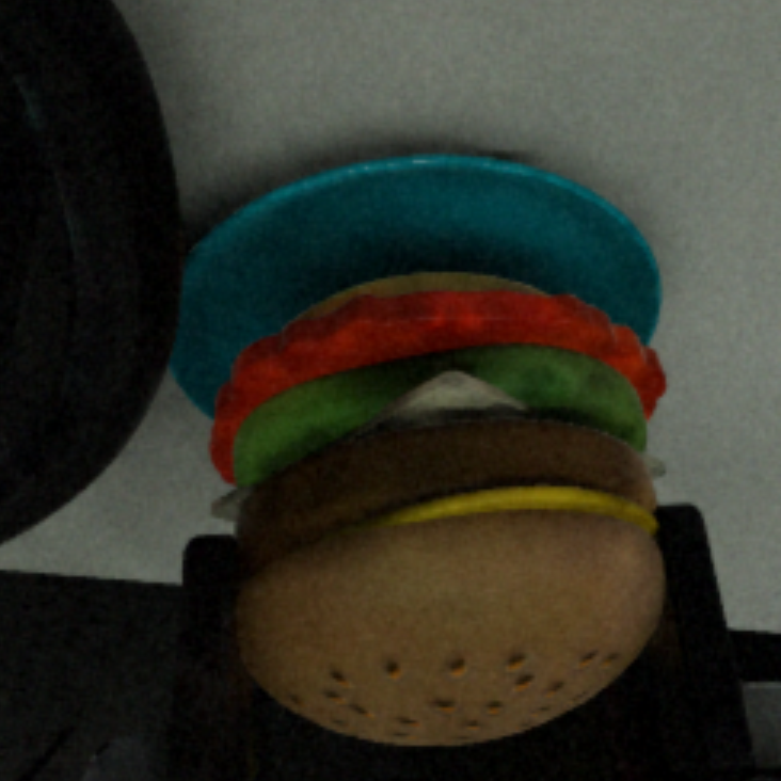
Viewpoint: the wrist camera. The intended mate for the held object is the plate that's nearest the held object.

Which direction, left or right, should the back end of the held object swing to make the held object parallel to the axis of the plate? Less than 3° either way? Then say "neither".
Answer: neither

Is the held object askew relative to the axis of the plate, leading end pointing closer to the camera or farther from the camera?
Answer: closer

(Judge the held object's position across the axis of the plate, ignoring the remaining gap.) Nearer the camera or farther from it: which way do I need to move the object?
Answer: Farther from it.

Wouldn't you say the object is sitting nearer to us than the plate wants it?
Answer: Yes
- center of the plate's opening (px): (419, 350)
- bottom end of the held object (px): (418, 365)
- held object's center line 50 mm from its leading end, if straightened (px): (452, 623)
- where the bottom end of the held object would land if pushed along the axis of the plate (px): (413, 332)
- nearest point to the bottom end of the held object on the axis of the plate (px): (424, 383)
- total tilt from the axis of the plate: 5°
